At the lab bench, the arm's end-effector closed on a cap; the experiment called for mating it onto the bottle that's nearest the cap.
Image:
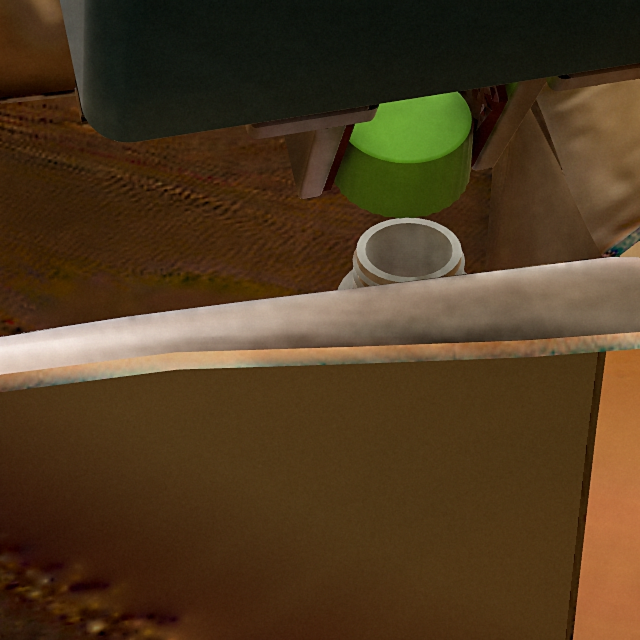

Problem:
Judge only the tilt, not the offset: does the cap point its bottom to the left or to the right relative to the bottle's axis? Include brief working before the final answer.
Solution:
Bottom at (400, 169)
10 mm back along its center line: (403, 136)
If it were straight, that would be at (401, 132)
The difference has a component of 1.9 px to the right
At about 4.49 px/mm, that's 1.9 / 4.49 = 0.4 mm
Its rear end leans asin(0.4 / 10) = 2° that way, so its bottom points to the left
So: Left
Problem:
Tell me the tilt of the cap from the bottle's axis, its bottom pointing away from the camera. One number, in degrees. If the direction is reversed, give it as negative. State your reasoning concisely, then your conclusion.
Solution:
Bottom at (400, 169)
10 mm back along its center line: (403, 136)
If it were straight, that would be at (401, 132)
The difference has a component of 3.5 px nearer to the camera
At about 2.6 px/mm, that's 3.5 / 2.6 = 1.3 mm
Its rear end leans asin(1.3 / 10) = 7° that way, so its bottom points further from the camera
So: 7
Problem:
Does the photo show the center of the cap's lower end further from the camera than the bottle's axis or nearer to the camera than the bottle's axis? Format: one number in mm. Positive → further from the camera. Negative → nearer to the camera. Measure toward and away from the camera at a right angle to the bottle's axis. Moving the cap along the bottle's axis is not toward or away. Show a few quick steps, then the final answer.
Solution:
Bottom at (400, 169), bottle at (409, 249)
Gap along the axis ≈ 26.4 mm
Pushed straight on, it lands at (399, 260)
Its miss has a component of 10.8 px nearer to the camera
Scale that way ≈ 2.65 px/mm
Offset = 10.8 / 2.65 = 4.1 mm
So: -4.1
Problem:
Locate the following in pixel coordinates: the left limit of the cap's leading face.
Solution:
(331, 165)
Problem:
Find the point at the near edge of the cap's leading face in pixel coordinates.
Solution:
(399, 218)
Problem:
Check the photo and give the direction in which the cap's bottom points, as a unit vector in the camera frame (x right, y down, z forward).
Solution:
[-0.03, 0.67, 0.74]
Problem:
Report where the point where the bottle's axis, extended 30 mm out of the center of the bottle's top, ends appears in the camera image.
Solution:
(411, 145)
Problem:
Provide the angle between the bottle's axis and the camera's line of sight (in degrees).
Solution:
52
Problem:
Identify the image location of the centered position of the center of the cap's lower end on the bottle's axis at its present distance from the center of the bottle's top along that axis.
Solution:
(410, 158)
